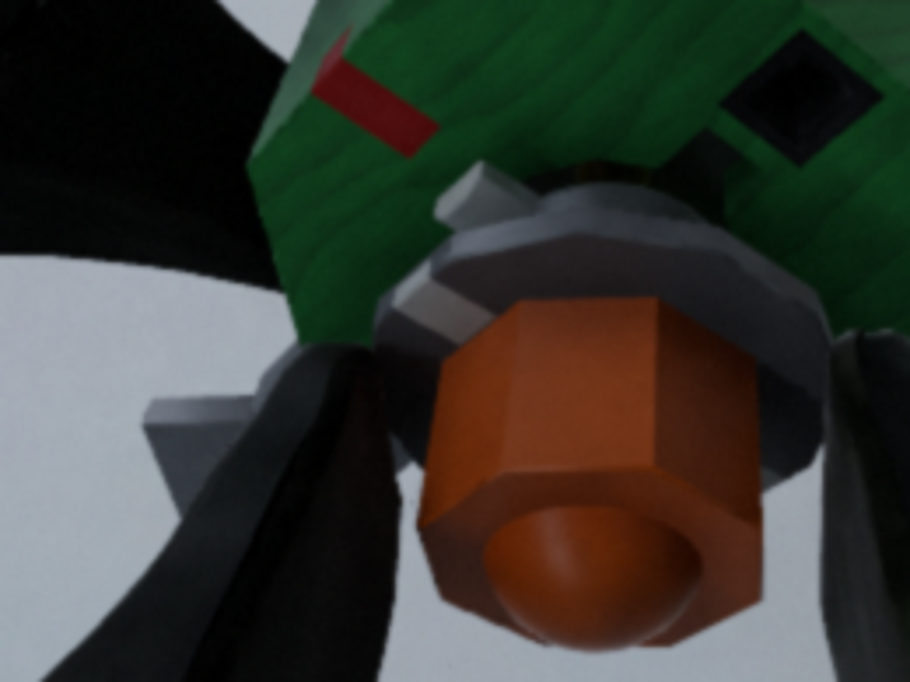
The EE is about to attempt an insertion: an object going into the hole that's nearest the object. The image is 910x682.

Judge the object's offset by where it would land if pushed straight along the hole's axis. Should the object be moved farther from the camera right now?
Yes

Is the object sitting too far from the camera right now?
No

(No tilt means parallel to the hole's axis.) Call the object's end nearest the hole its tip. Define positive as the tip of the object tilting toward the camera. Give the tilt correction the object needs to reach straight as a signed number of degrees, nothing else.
-7

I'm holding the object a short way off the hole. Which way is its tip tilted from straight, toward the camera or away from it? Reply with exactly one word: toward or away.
toward

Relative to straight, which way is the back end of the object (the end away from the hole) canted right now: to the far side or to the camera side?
Far side
